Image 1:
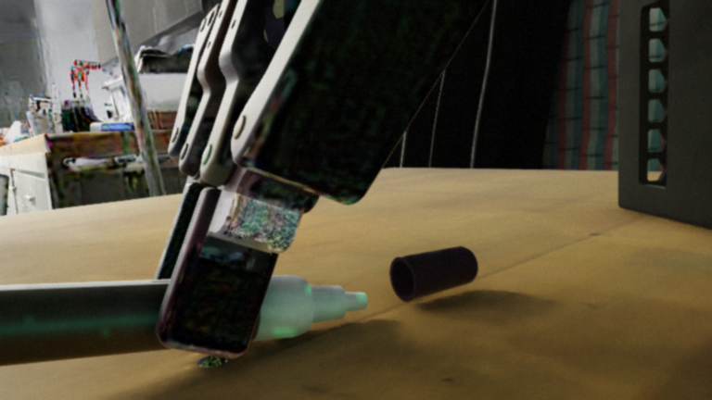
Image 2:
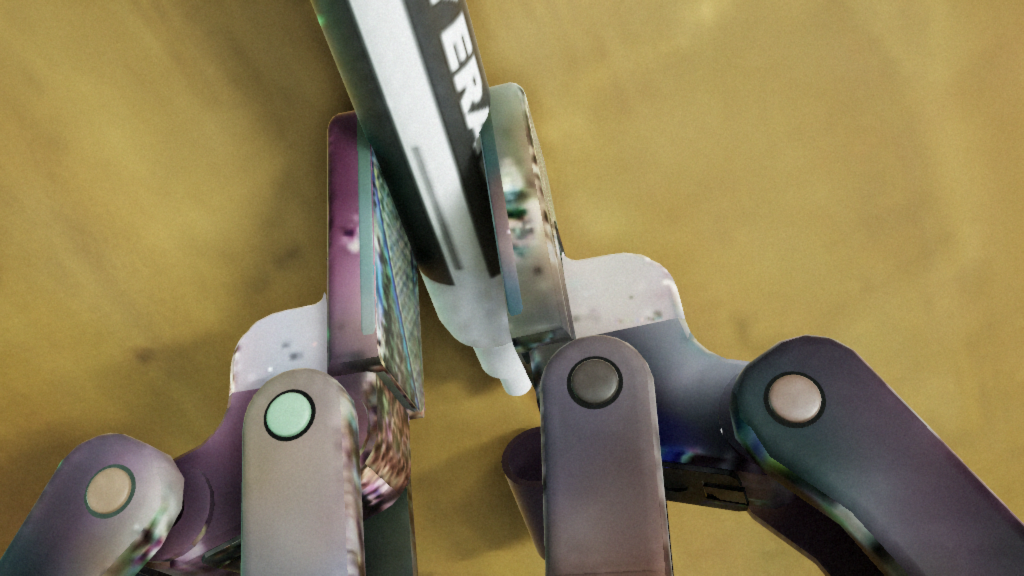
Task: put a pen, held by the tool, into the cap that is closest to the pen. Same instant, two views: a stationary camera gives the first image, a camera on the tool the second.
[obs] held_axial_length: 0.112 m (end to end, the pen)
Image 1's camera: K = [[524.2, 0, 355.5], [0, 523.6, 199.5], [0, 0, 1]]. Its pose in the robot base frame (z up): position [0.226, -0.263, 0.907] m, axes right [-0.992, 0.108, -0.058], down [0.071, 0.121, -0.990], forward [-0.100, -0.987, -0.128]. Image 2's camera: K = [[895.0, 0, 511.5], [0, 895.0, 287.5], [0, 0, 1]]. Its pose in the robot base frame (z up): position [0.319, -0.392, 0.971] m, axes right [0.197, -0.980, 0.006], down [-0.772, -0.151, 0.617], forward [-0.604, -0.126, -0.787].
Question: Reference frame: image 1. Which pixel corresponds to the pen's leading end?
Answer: [363, 300]

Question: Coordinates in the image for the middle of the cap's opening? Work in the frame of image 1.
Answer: [402, 279]

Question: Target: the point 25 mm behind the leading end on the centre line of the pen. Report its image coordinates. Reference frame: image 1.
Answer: [286, 306]

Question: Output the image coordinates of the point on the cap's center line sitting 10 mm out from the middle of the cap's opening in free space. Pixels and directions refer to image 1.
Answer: [376, 285]

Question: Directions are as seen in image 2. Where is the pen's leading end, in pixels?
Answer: [517, 384]

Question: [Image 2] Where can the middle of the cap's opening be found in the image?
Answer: [539, 455]

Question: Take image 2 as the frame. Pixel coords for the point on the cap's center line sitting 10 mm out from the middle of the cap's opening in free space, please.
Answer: [527, 418]

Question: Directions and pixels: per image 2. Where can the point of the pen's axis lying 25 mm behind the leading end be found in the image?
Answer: [486, 290]

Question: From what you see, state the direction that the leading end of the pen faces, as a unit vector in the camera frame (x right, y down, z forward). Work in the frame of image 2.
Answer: [0.20, 0.67, 0.72]

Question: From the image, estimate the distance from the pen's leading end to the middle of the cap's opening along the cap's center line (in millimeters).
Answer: 15.1

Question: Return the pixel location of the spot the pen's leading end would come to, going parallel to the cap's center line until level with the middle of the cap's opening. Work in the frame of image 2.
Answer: [536, 441]

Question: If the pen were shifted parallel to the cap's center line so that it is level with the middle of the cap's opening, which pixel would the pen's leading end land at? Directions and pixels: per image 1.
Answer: [404, 290]

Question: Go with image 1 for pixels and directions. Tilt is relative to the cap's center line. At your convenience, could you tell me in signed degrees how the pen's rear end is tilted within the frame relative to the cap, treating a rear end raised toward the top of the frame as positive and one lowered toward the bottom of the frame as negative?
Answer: +8.7°

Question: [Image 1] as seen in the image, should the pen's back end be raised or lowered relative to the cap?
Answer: it should be lowered.
